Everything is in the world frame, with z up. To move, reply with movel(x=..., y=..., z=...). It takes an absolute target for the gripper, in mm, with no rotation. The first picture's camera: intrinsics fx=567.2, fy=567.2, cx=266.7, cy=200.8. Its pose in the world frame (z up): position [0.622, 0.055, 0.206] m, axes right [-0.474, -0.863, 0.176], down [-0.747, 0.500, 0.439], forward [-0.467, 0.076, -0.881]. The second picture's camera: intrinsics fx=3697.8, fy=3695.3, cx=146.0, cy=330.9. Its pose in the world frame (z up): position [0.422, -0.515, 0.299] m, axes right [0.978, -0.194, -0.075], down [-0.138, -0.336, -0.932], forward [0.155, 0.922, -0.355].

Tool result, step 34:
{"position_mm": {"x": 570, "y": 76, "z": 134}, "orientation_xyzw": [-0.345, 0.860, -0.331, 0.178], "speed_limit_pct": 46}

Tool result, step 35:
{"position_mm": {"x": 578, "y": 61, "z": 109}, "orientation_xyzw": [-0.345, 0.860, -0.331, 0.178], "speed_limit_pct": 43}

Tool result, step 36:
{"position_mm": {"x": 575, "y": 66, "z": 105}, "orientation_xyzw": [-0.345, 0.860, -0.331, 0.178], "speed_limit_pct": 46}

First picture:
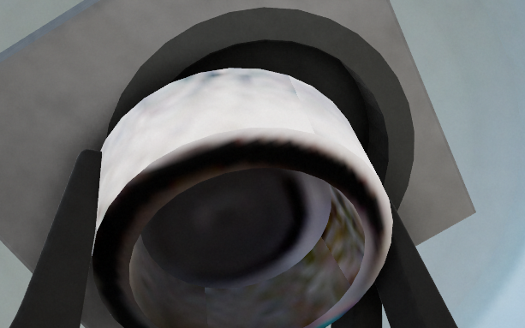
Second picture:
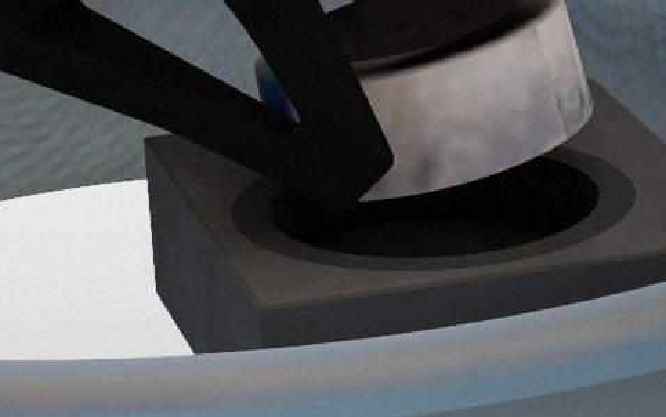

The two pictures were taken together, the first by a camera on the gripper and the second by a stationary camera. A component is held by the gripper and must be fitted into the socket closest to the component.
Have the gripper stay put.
movel(x=575, y=66, z=105)
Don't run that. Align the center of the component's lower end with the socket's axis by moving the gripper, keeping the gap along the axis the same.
movel(x=572, y=58, z=105)
